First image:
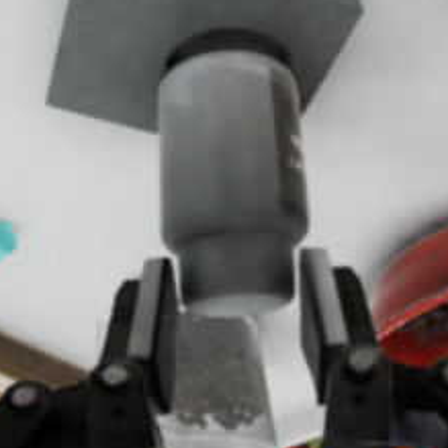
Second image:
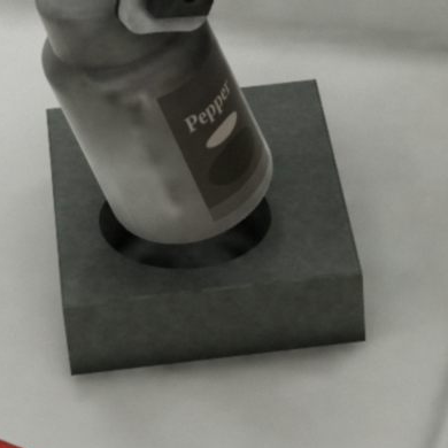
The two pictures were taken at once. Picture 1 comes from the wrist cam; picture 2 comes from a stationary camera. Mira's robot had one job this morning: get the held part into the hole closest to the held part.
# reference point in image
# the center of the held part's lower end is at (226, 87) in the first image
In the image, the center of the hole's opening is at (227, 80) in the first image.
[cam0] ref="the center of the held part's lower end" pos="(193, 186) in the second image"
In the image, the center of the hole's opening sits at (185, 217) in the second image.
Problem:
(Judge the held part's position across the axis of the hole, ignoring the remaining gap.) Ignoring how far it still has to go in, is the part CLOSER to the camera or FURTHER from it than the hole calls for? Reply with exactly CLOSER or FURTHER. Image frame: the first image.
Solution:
CLOSER
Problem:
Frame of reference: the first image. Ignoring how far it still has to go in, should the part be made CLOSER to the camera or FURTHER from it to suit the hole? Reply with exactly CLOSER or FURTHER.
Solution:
FURTHER
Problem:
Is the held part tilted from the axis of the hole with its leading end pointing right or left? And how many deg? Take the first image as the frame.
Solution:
0.8° left
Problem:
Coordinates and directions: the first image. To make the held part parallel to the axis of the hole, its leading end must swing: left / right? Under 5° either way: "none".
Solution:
none
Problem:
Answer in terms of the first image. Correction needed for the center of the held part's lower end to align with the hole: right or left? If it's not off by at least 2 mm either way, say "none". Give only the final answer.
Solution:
none
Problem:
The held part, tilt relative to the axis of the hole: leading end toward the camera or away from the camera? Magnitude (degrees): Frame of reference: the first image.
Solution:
16.0° toward
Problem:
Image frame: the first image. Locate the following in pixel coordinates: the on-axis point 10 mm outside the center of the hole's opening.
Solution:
(228, 99)
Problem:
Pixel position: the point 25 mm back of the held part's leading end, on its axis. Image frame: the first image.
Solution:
(230, 155)
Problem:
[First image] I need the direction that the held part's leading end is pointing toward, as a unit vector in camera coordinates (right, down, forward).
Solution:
[-0.06, -0.83, 0.56]
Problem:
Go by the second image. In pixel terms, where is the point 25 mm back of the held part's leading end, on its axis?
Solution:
(162, 115)
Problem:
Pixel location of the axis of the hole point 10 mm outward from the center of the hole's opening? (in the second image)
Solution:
(182, 184)
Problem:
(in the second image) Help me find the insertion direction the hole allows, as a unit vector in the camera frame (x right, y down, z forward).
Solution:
[0.05, 0.80, 0.59]
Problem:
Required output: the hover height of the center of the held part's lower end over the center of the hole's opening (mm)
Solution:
8
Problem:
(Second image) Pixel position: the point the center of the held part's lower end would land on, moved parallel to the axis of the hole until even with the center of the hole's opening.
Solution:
(196, 212)
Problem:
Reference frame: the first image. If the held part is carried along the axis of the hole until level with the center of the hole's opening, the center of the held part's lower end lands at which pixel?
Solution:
(226, 72)
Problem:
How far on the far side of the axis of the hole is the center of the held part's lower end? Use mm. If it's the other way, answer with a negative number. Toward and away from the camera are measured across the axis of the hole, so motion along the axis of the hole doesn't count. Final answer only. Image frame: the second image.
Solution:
2
